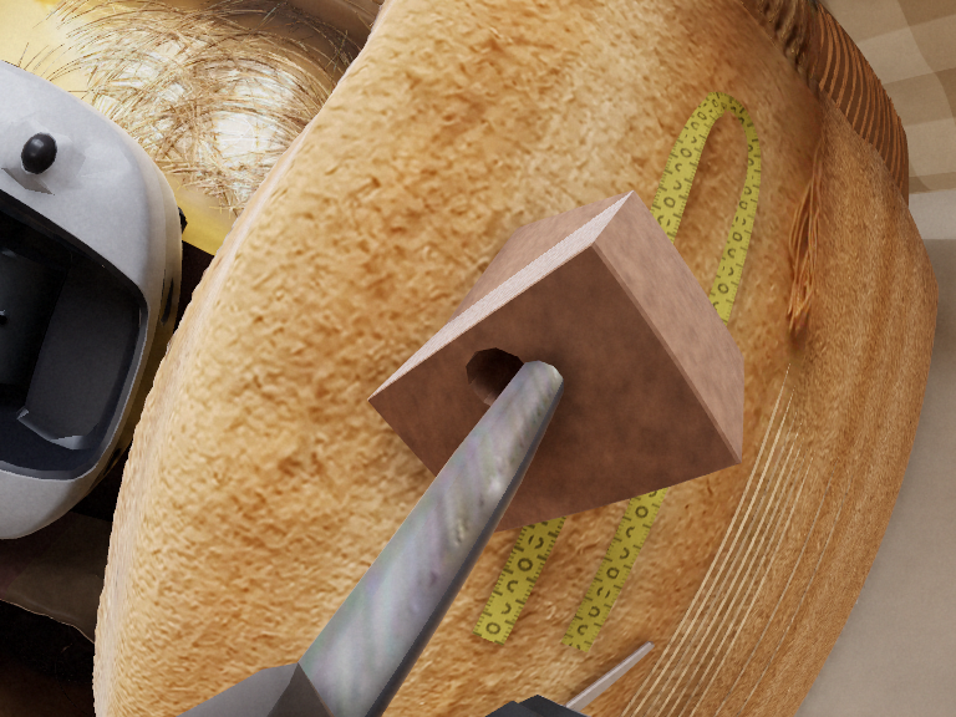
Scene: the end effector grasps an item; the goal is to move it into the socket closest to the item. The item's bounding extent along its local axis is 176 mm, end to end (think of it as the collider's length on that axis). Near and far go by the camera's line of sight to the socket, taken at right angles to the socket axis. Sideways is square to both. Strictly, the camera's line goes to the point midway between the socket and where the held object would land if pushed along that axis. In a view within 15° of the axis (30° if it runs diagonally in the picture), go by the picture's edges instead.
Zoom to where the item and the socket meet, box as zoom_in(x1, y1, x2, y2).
zoom_in(390, 260, 710, 580)
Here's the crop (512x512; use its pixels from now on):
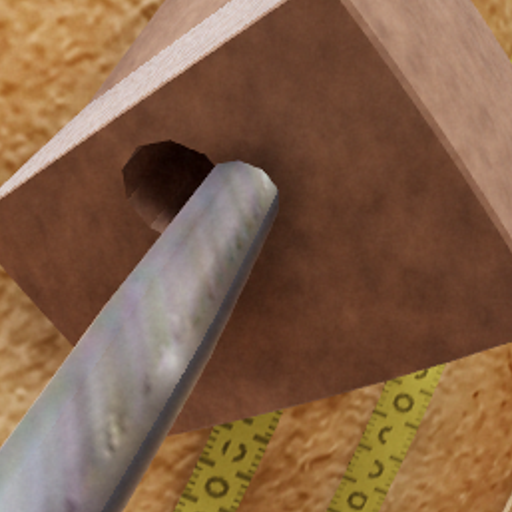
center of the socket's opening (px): (176, 193)
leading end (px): (241, 194)
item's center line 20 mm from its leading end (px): (176, 300)
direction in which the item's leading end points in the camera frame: [0.43, -0.52, 0.74]
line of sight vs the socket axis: 43°
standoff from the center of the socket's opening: 4.2 mm
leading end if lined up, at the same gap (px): (163, 210)
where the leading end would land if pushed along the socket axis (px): (253, 176)
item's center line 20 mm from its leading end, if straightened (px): (175, 298)
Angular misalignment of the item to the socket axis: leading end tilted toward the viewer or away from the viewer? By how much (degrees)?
0°
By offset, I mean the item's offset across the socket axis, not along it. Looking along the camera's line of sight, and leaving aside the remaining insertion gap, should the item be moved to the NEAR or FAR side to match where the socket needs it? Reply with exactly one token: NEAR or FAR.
FAR
